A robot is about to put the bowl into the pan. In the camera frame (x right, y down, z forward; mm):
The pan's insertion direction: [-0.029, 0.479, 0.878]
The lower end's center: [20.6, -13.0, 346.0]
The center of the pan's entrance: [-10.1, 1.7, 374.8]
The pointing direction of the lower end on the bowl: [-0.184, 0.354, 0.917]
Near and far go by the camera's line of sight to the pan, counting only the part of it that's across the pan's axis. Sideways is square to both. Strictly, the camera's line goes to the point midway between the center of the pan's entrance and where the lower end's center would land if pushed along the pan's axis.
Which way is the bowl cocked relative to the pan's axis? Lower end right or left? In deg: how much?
Left, 9.5°
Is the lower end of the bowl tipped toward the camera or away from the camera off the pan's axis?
Away
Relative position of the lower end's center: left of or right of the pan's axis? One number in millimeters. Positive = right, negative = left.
29.7
